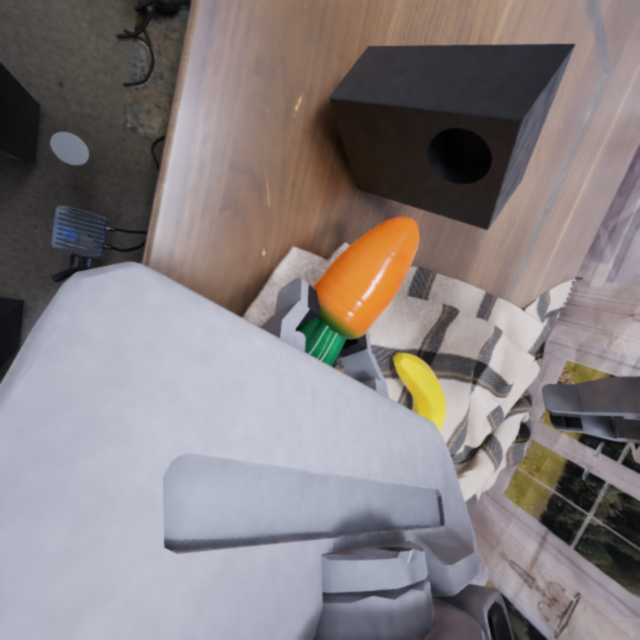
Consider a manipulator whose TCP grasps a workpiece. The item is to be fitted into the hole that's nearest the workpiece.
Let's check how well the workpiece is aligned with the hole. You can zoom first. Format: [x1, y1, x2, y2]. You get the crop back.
[260, 50, 630, 420]
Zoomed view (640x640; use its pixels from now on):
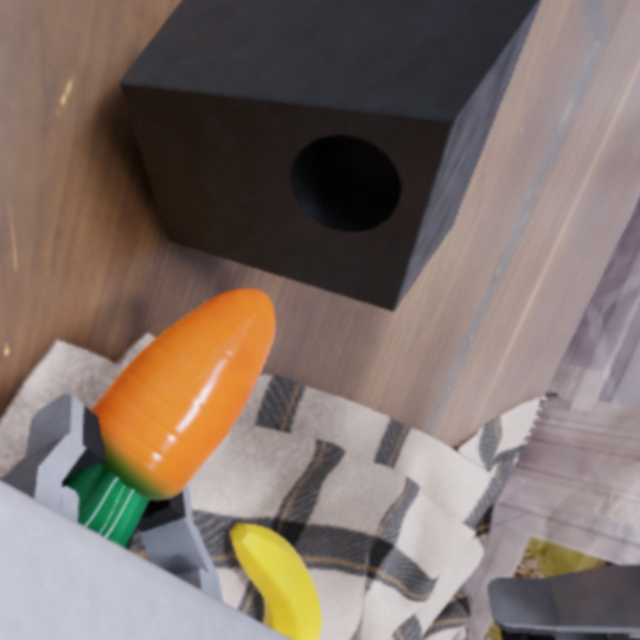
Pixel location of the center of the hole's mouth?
(341, 187)
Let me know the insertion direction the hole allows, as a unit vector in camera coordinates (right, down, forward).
[0.58, -0.81, 0.07]
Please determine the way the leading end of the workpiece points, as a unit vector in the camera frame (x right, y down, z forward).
[0.63, -0.77, -0.12]
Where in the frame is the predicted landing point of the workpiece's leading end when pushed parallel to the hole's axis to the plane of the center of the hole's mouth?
(317, 220)
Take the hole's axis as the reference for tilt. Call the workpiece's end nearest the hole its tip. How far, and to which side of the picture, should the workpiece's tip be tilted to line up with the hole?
4° to the left
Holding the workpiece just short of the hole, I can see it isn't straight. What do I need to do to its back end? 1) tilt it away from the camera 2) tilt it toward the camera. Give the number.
2
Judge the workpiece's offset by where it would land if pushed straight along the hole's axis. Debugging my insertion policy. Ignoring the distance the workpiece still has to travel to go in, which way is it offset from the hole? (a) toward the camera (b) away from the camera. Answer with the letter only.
b
